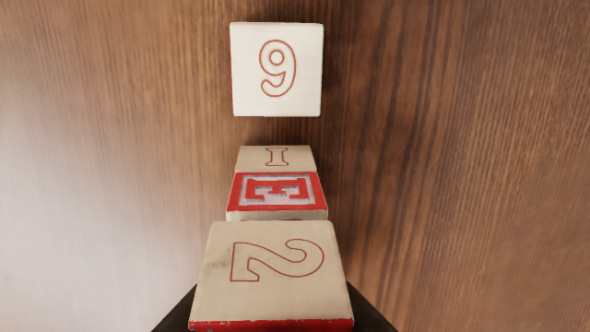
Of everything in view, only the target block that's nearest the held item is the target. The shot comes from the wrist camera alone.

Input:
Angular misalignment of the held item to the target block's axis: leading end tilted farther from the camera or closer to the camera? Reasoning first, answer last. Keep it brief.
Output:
Leading end at (272, 265)
10 mm back along its center line: (272, 294)
If it were straight, that would be at (272, 290)
The difference has a component of 4.2 px farther from the camera
At about 3.36 px/mm, that's 4.2 / 3.36 = 1.2 mm
Its tail end leans asin(1.2 / 10) = 7° that way, so its leading end points closer to the camera
=> closer

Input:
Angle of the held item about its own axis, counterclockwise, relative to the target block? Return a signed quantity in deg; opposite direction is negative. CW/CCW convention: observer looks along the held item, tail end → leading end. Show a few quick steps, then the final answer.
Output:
Across its leading end, its midline runs from (215, 265) to (328, 264)
Matched to the target block, that would run from (215, 266) to (328, 263)
So it's rolled about 1° clockwise
=> -1

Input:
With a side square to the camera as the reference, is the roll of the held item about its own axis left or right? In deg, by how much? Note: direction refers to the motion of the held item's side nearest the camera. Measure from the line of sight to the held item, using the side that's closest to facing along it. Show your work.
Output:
Across its leading end, its midline runs from (215, 265) to (328, 264)
Square to the camera, that would run from (215, 265) to (328, 264)
So it's rolled about 0°
=> 0°

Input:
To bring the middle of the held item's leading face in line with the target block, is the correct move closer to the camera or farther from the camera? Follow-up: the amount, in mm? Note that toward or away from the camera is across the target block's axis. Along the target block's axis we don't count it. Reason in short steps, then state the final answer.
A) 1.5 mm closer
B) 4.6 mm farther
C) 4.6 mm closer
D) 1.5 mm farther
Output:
Leading end at (272, 265), target block at (277, 255)
Gap along the axis ≈ 11.3 mm
Pushed straight on, it lands at (272, 241)
Its miss has a component of 13.3 px closer to the camera
Scale that way ≈ 2.89 px/mm
Offset = 13.3 / 2.89 = 4.6 mm
=> B

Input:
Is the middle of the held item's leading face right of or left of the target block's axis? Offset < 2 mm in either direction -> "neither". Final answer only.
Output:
neither

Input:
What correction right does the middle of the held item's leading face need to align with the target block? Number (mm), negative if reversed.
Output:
1.5

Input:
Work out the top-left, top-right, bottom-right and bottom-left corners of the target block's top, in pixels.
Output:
(225, 210), (328, 208), (324, 294), (230, 297)

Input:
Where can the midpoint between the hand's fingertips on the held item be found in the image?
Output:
(272, 302)

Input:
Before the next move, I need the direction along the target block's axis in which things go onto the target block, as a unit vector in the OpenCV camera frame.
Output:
[-0.06, -0.36, 0.93]

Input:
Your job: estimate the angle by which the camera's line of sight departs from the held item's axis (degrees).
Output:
43

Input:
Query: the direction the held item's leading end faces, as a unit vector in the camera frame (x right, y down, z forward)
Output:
[-0.05, -0.47, 0.88]

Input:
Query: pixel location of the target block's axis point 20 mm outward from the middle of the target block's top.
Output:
(278, 301)
